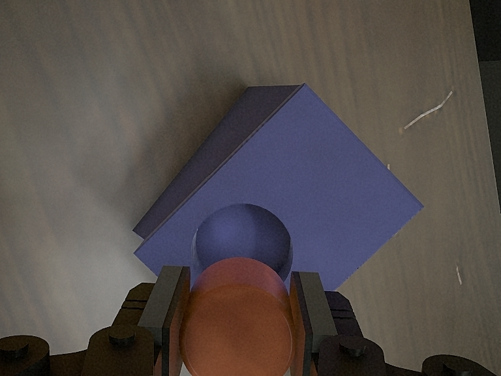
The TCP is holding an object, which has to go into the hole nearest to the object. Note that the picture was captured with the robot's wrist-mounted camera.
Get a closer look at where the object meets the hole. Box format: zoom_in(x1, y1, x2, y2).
zoom_in(140, 156, 360, 376)
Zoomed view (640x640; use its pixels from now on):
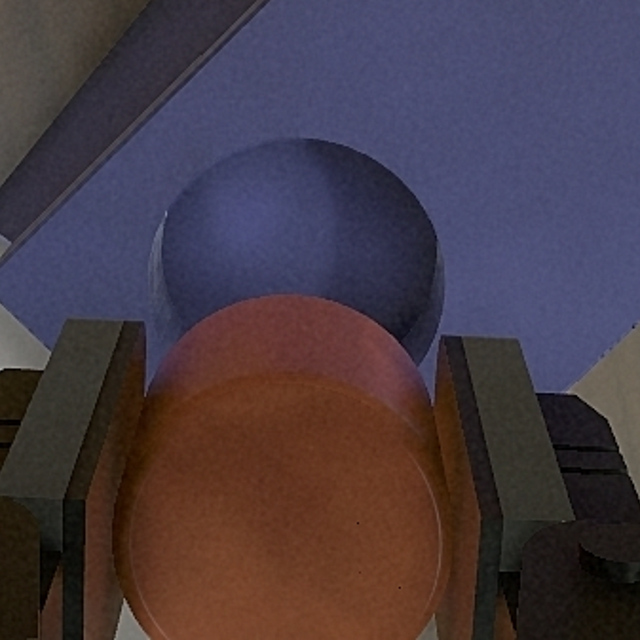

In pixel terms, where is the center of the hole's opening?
(296, 284)

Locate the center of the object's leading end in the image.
(287, 437)

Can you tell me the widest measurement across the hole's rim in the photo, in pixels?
298

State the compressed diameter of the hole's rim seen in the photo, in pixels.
289

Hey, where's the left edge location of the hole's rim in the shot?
(147, 273)

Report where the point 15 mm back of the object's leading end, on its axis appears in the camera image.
(284, 499)

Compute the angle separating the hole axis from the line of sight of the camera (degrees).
14

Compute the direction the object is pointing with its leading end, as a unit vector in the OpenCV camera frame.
[0.00, -0.15, 0.99]

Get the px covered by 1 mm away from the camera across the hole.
8.9

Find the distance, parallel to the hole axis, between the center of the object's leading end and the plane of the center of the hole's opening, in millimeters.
Unclear when looking along the axis: roughly 13 to 34 mm. A look from the side would help.

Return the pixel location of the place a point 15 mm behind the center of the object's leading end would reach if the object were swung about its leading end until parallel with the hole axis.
(283, 497)

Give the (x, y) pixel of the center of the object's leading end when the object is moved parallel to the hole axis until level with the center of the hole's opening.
(294, 344)

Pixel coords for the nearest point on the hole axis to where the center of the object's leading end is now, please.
(289, 367)

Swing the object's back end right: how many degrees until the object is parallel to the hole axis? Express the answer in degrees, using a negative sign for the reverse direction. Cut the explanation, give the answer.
-1

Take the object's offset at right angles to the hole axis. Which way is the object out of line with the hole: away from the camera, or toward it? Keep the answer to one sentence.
It is out of line away from the camera.

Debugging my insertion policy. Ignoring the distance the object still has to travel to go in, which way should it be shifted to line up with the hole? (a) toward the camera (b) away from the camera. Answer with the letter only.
a
